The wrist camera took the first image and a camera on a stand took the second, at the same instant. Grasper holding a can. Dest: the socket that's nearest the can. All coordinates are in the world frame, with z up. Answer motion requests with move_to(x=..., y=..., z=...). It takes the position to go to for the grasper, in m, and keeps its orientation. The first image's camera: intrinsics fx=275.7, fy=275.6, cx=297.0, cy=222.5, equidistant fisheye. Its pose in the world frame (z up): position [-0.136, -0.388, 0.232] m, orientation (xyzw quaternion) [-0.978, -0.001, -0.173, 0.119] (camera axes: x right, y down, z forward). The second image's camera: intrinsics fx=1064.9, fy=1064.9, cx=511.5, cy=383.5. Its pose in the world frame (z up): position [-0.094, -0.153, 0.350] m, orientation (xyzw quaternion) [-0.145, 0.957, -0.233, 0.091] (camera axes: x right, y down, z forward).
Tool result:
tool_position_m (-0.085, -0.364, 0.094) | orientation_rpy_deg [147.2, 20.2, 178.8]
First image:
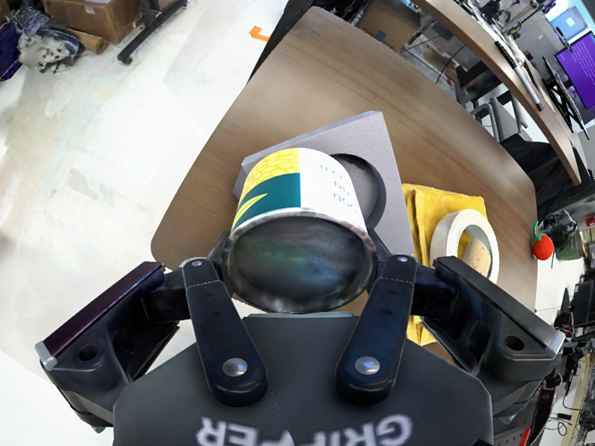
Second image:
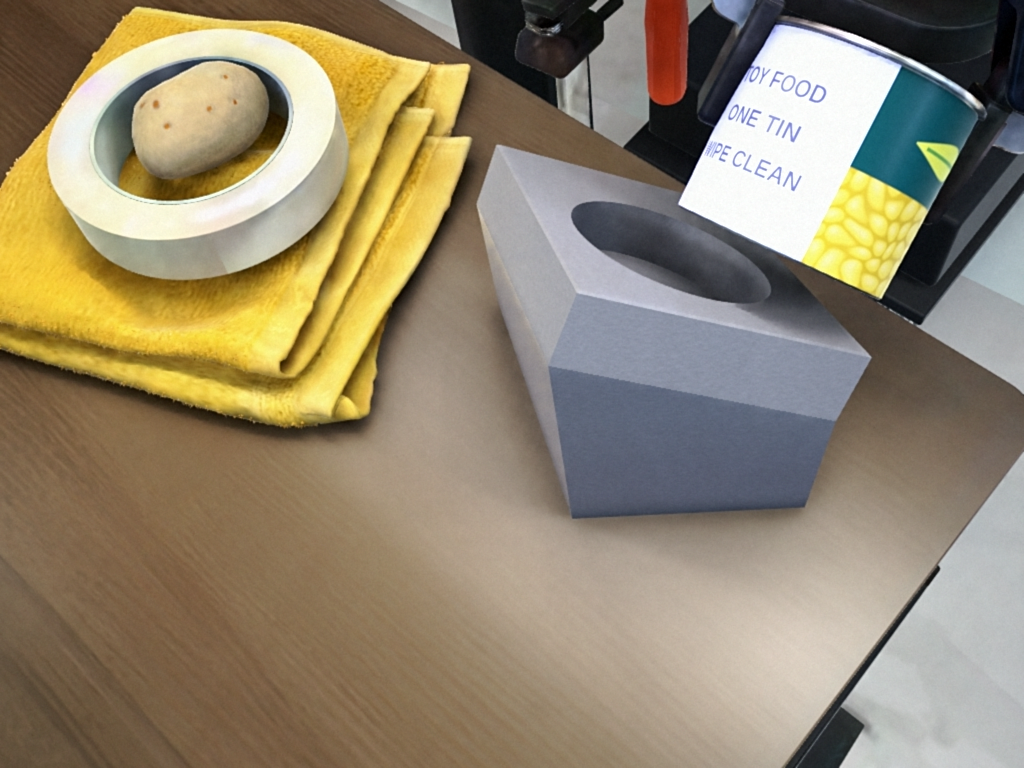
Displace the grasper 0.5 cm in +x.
move_to(x=-0.080, y=-0.364, z=0.094)
